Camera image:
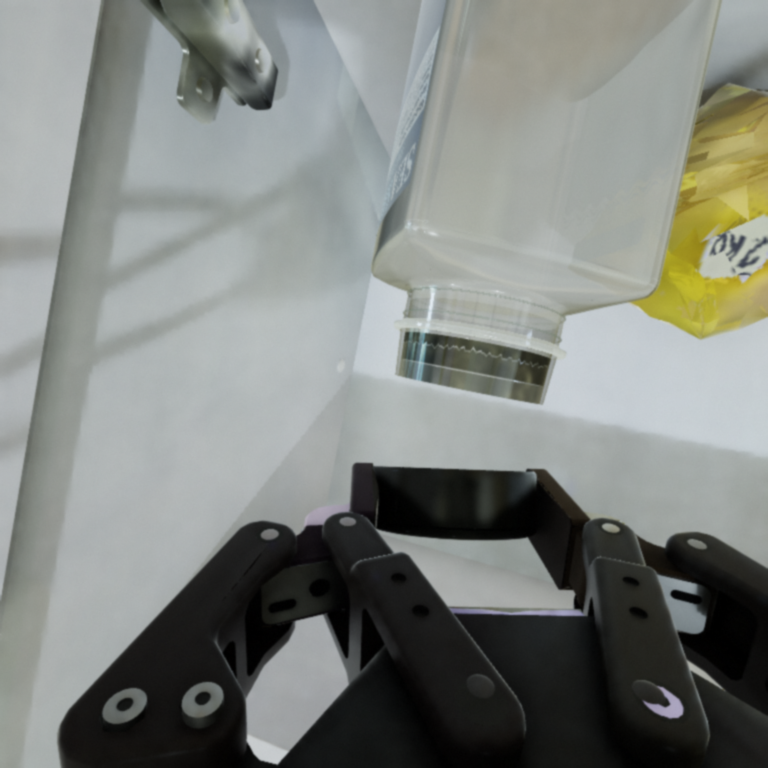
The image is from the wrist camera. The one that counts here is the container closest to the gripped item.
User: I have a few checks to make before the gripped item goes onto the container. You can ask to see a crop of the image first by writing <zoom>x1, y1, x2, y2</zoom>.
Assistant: <zoom>290, 300, 620, 630</zoom>
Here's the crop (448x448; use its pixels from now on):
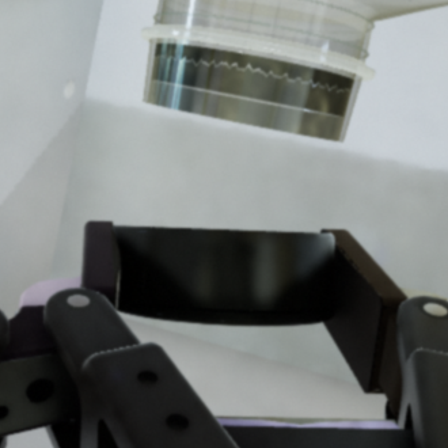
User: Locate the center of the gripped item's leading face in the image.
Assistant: (218, 229)
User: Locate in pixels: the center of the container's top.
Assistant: (240, 121)
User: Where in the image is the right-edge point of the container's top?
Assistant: (343, 141)
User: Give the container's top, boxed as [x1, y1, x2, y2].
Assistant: [142, 101, 343, 142]
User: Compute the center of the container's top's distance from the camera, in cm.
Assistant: 16.0 cm
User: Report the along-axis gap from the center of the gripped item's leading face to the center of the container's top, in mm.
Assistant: 27.5
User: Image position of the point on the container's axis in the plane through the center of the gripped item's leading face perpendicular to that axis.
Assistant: (218, 231)
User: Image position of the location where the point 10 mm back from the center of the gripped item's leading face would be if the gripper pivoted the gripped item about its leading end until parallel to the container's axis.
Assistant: (211, 268)
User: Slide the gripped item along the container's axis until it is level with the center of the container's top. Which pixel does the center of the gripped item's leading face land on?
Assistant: (241, 121)
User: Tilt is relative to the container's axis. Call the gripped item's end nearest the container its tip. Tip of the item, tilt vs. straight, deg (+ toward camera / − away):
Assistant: -11°
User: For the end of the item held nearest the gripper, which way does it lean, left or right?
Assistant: right
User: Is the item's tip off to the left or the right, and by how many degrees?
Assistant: The left, 11°
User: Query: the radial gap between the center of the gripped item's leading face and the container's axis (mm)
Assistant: 2.5
